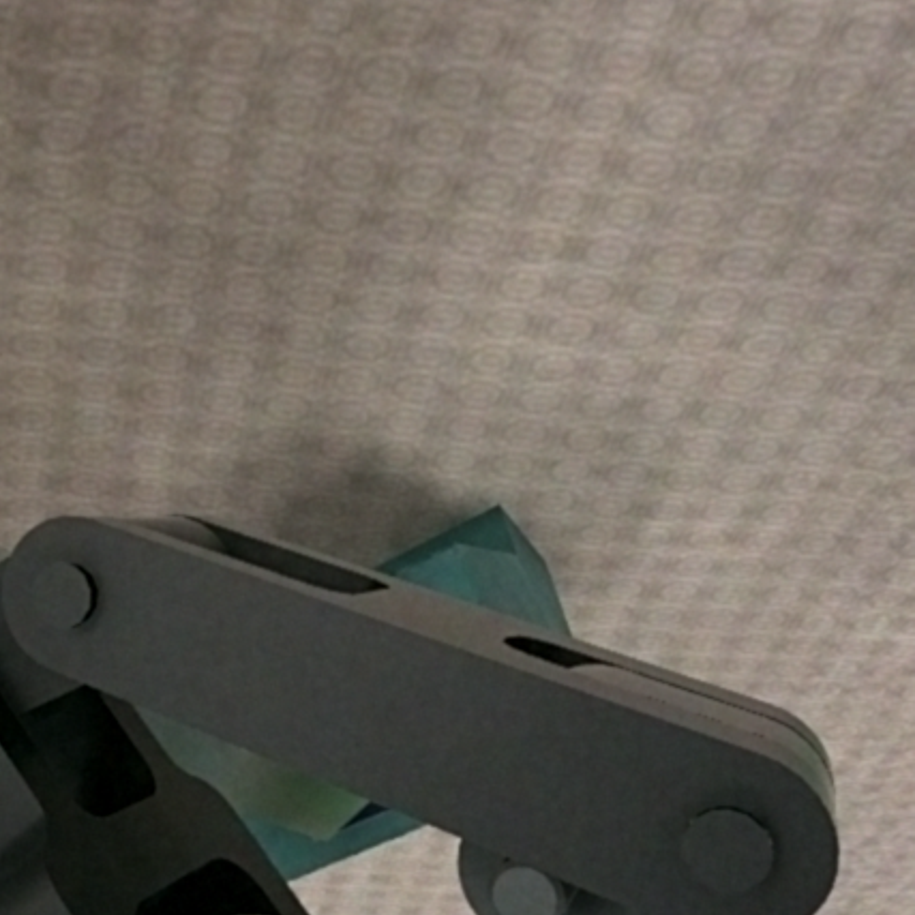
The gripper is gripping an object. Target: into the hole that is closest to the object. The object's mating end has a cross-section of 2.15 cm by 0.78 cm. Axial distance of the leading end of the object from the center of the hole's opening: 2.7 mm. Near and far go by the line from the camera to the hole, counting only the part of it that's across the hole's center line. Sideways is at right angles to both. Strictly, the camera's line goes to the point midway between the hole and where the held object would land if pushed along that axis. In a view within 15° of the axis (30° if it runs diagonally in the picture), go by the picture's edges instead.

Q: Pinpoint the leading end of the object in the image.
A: [361, 780]
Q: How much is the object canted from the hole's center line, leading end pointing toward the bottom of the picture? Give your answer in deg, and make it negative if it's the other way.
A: 22
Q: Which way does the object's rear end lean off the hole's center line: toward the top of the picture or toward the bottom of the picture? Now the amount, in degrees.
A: 22° up
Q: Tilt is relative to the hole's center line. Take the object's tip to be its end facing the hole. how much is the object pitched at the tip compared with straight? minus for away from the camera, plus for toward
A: +11°
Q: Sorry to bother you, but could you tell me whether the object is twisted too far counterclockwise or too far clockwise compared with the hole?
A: Counterclockwise
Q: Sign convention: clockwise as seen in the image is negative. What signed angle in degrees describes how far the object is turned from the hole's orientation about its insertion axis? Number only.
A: 18
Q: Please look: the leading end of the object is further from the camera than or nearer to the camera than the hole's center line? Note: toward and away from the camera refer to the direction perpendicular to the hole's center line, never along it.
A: nearer
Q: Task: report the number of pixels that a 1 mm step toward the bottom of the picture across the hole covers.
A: 6.3
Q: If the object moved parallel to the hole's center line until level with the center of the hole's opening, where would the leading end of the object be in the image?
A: [366, 779]
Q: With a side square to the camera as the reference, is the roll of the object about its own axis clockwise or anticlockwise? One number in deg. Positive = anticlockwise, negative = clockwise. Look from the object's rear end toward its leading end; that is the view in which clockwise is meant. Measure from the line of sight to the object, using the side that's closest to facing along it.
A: -32
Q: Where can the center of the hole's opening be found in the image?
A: [365, 790]
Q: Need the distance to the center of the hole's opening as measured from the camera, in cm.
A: 23.4 cm
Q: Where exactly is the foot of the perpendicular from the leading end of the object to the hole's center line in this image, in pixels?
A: [360, 792]
